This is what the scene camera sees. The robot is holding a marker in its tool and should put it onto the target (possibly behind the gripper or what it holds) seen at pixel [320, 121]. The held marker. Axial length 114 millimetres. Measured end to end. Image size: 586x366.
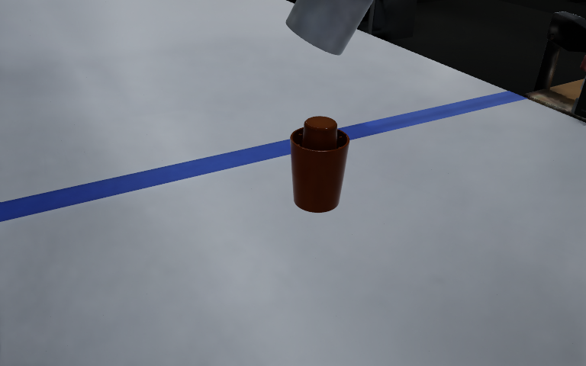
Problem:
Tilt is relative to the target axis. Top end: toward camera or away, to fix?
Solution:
toward
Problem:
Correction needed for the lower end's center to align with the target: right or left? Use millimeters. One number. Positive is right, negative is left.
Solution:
3.2
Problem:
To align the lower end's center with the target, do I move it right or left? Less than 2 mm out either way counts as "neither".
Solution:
right
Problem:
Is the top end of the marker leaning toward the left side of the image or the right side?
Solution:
Right side
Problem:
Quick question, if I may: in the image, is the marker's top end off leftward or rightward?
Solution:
It is off 27° rightward.
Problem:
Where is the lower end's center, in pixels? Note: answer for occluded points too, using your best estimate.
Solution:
(313, 38)
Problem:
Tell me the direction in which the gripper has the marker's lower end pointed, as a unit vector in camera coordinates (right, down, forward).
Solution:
[-0.48, 0.77, 0.43]
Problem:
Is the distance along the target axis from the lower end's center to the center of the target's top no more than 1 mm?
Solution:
no
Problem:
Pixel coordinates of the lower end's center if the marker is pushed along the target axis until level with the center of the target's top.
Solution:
(309, 123)
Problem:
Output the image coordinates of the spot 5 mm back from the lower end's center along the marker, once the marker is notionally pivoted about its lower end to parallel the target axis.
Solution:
(314, 19)
